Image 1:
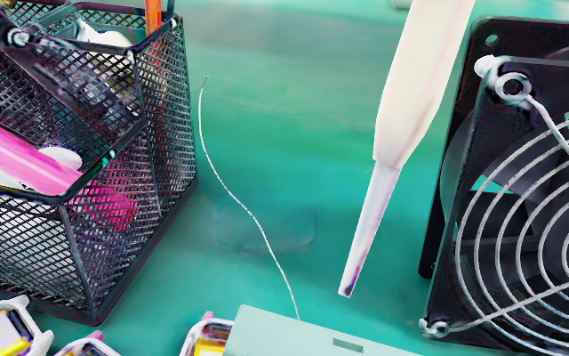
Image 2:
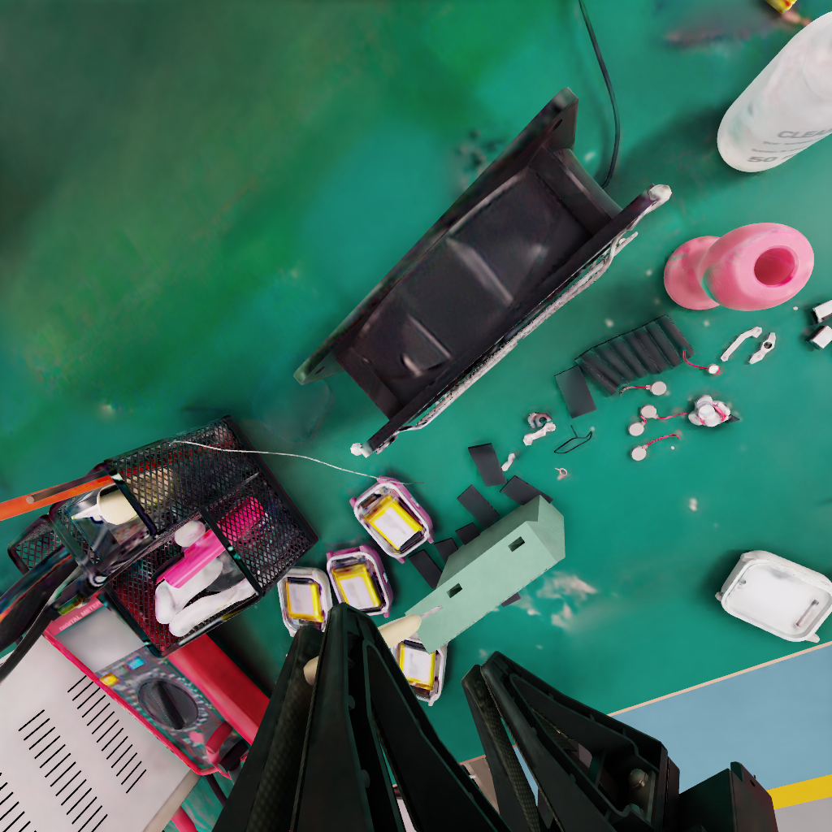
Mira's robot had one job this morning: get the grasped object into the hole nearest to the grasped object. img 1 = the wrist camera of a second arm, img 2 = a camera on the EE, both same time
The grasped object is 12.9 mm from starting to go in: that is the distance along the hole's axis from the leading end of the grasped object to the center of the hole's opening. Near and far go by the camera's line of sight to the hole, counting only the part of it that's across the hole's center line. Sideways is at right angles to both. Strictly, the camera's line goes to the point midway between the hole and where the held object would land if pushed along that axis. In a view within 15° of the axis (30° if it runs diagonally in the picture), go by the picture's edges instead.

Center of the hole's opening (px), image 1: [348, 345]
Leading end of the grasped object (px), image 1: [343, 295]
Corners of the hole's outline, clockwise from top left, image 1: [332, 337], [363, 346], [364, 353], [332, 344]
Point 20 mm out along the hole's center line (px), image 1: [374, 266]
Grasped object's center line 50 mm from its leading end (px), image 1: [420, 69]
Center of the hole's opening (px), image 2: [454, 590]
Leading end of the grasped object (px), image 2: [440, 607]
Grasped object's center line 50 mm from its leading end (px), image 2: [393, 632]
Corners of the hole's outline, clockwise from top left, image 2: [446, 592], [458, 582], [462, 589], [450, 598]
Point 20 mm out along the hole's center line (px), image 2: [439, 596]
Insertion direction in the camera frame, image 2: [0.38, 0.20, 0.90]
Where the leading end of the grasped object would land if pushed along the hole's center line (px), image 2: [449, 602]
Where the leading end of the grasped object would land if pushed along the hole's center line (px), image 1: [327, 346]
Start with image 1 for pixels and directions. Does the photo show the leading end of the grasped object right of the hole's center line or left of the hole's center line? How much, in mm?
Left, 4.3 mm
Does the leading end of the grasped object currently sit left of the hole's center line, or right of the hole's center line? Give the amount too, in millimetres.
Left, 4.3 mm
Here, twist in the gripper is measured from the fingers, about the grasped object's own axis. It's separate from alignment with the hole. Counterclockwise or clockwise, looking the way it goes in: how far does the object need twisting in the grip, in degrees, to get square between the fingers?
counterclockwise, 13 degrees
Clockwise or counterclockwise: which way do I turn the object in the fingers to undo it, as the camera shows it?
counterclockwise
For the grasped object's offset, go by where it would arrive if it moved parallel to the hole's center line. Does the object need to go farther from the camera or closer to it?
Farther from the camera, by 3.7 mm.
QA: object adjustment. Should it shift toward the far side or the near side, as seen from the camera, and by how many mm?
Far side, 3.7 mm
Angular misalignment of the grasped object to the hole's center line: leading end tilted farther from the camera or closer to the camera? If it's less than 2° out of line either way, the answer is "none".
none
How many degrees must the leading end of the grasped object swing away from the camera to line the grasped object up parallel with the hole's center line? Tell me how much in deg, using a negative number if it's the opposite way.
-1
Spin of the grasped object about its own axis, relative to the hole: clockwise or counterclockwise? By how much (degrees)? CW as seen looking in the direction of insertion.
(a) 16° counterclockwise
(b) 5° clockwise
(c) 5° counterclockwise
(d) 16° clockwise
d
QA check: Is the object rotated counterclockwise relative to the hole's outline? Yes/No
No
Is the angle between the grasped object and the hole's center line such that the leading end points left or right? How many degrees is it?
Left, 1°
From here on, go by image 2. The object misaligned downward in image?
Yes
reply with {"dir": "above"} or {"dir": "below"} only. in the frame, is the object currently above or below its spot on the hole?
{"dir": "below"}
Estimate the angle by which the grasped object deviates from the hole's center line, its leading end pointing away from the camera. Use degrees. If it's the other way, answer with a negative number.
1
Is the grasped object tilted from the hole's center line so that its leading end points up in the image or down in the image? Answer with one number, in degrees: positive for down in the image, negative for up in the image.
-1
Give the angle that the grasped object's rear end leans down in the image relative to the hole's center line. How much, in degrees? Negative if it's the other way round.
1
